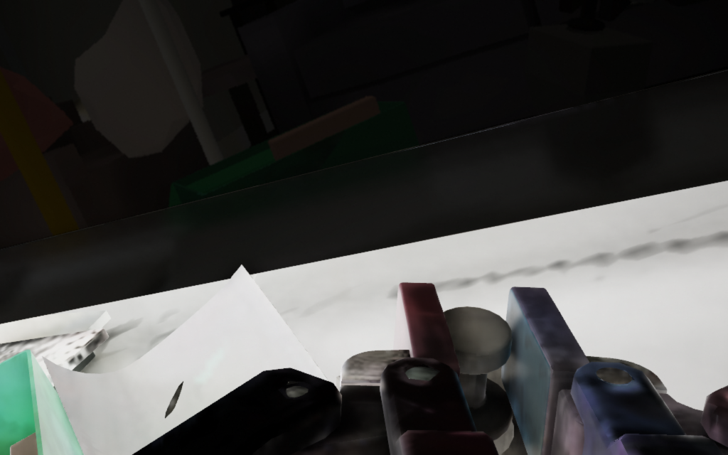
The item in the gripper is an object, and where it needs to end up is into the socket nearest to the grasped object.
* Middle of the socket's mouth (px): (461, 425)
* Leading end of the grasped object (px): (463, 413)
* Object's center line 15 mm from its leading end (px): (469, 356)
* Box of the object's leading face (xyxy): [415, 381, 511, 448]
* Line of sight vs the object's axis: 47.7 degrees
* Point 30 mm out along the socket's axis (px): (472, 308)
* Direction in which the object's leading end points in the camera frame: [-0.01, 0.86, 0.50]
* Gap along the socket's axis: 1.7 mm
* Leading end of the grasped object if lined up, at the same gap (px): (462, 419)
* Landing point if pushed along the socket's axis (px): (463, 419)
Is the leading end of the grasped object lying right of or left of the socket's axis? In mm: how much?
0.2 mm right
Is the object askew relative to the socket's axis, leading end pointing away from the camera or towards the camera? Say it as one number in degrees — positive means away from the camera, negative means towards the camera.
-0.7
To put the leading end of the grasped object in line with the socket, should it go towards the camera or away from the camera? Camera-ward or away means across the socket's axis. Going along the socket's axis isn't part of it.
Towards
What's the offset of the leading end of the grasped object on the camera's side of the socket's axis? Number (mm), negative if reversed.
-1.7
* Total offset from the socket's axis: 1.7 mm
